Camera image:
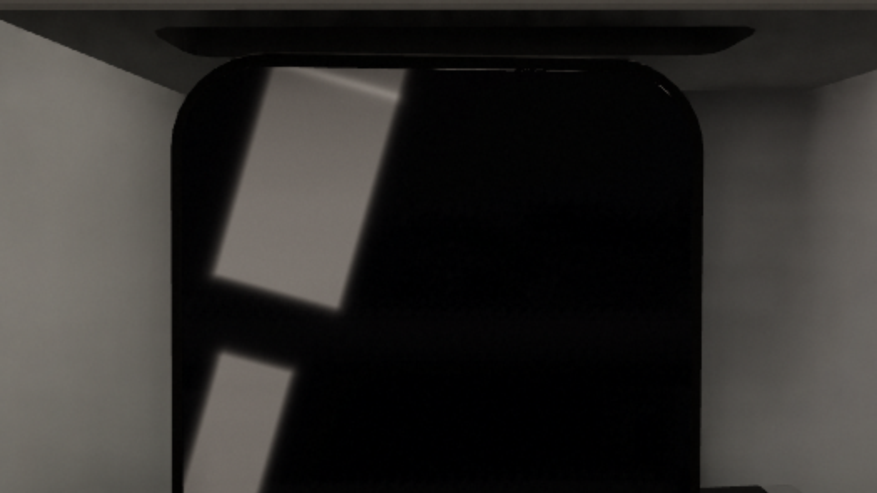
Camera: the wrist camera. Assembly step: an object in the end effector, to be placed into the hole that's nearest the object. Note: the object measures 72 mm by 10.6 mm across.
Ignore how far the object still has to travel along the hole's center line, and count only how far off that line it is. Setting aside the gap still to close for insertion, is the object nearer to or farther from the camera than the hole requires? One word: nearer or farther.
farther
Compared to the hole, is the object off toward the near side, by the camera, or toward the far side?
Toward the far side, 4.6 mm.
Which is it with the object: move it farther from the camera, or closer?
Move it closer to the camera, 4.6 mm.
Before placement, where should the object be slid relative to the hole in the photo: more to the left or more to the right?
It should be slid more to the right.
